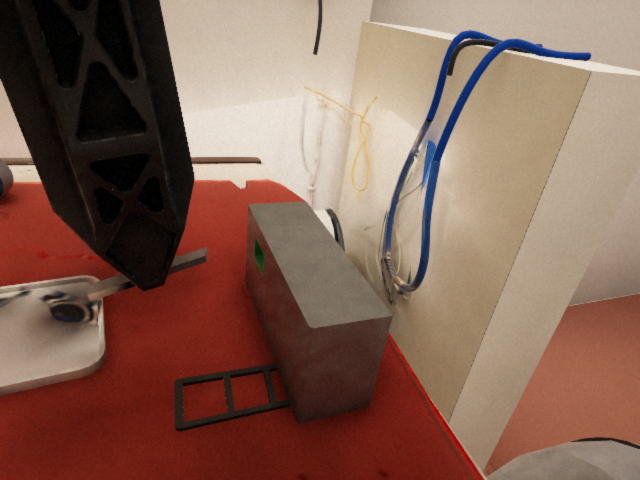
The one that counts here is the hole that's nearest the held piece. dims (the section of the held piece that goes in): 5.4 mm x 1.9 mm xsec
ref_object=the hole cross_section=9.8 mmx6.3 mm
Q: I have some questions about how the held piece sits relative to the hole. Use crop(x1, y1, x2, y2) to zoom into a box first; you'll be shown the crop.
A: crop(90, 160, 290, 360)
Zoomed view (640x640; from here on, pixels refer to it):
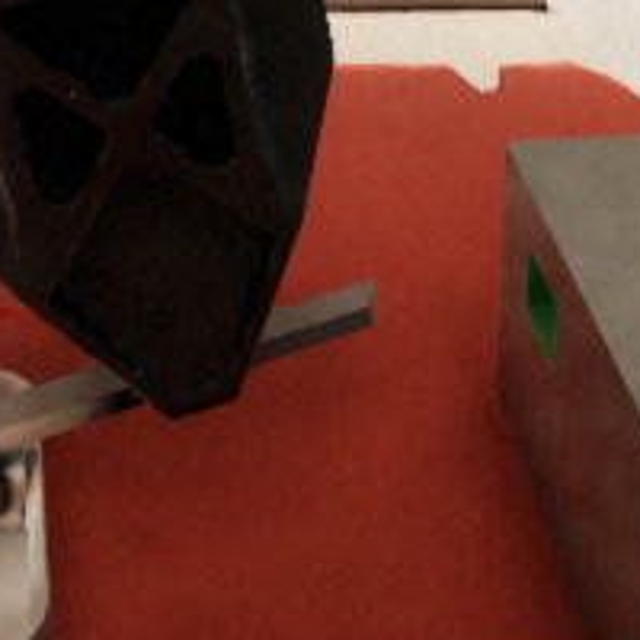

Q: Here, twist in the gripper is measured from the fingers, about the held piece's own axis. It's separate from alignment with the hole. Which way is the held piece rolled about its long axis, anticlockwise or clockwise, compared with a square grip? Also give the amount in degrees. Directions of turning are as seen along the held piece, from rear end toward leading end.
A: anticlockwise, 5.8°

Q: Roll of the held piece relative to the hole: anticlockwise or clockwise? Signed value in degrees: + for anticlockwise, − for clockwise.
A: +9.4

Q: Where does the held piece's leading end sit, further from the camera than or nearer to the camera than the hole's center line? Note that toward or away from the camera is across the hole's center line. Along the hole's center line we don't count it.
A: further

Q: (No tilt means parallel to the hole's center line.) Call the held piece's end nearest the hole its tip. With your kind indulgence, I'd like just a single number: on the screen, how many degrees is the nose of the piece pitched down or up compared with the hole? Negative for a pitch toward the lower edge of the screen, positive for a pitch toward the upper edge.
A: +13.6°

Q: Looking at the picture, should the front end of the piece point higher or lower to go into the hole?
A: lower

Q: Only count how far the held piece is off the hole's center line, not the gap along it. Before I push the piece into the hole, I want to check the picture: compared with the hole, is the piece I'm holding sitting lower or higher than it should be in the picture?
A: higher

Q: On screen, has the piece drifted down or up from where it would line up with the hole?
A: Up
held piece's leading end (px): [382, 297]
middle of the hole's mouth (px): [540, 305]
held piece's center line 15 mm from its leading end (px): [205, 355]
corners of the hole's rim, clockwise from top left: [529, 247], [556, 304], [552, 366], [526, 306]
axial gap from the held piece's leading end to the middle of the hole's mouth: 1.30 cm
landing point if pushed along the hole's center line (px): [530, 285]
